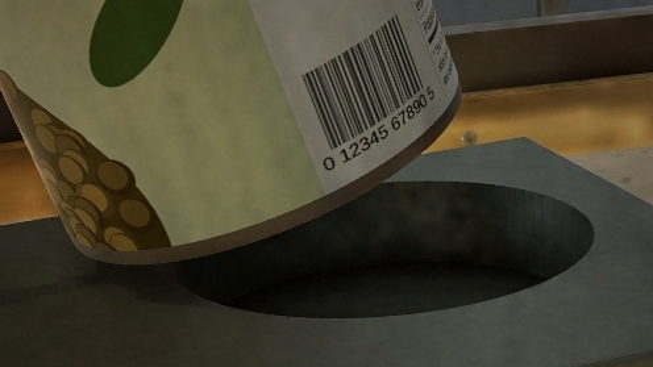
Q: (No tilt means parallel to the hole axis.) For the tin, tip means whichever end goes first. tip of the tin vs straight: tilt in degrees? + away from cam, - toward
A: +5°
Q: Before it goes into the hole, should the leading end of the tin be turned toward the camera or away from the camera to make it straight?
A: toward
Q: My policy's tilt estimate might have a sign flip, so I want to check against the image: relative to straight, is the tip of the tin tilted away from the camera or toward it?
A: The tip is tilted away from the camera.
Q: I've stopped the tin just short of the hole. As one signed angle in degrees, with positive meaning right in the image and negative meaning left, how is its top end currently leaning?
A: -16°
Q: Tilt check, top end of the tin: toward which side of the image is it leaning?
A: Left
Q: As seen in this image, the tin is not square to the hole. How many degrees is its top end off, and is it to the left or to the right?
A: 16 degrees, to the left
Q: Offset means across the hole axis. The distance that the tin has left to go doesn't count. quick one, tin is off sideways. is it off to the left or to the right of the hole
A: to the left
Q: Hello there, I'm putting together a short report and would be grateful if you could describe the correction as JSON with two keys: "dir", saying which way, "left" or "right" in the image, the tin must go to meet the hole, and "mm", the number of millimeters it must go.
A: {"dir": "right", "mm": 19.4}
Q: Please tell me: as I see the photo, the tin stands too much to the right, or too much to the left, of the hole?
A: Too much to the left
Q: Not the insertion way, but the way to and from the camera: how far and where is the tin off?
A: 7.3 mm too far from the camera
